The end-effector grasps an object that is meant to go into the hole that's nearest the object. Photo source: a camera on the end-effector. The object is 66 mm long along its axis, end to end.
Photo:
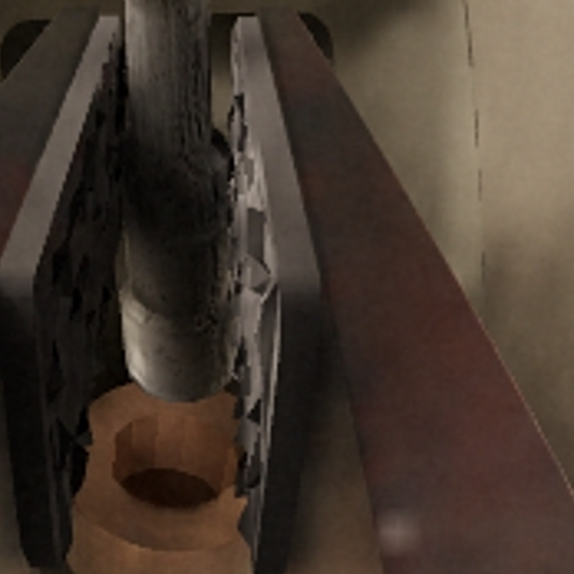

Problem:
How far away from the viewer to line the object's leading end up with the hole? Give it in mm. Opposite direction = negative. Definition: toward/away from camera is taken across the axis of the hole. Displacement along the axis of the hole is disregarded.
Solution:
-3

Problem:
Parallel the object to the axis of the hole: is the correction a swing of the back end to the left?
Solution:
No

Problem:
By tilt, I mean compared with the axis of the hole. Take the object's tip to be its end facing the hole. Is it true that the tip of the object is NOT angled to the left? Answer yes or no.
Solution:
yes

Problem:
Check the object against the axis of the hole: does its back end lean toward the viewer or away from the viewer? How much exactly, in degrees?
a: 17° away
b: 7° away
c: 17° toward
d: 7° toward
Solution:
d

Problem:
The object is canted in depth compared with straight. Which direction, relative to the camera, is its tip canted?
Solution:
Away from the camera
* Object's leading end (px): (180,362)
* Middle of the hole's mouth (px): (173,459)
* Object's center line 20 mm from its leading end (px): (177,252)
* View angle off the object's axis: 37°
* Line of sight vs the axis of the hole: 37°

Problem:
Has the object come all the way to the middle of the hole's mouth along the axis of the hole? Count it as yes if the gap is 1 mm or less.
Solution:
No
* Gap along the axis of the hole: 16 mm
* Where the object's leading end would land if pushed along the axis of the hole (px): (171,440)
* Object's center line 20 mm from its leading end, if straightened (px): (195,239)
